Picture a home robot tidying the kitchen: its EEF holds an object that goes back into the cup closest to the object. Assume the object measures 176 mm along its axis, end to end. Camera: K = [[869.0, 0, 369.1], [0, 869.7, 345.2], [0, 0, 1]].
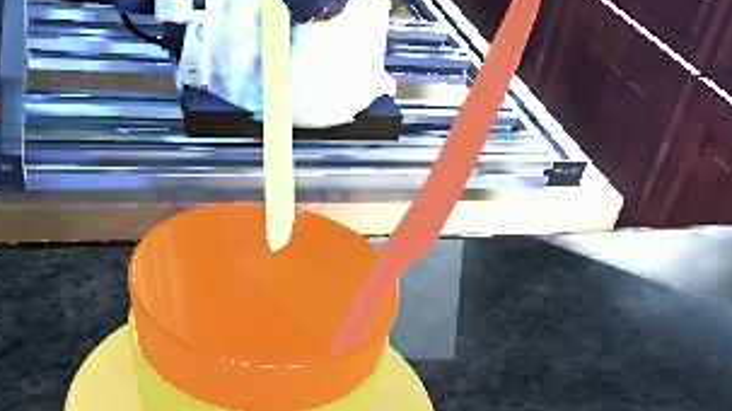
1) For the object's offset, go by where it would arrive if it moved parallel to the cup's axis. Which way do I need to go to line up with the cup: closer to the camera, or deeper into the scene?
Closer to the camera.
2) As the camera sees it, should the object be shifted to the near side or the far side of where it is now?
the near side
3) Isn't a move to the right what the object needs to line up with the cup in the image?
No
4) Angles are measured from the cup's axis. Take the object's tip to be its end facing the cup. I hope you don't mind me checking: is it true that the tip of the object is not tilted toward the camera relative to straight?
No
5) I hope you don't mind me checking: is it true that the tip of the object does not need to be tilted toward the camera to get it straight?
Yes
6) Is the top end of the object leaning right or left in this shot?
Left.
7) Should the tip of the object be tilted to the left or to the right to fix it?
The tip should be tilted to the left.
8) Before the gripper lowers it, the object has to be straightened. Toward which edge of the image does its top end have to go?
Right
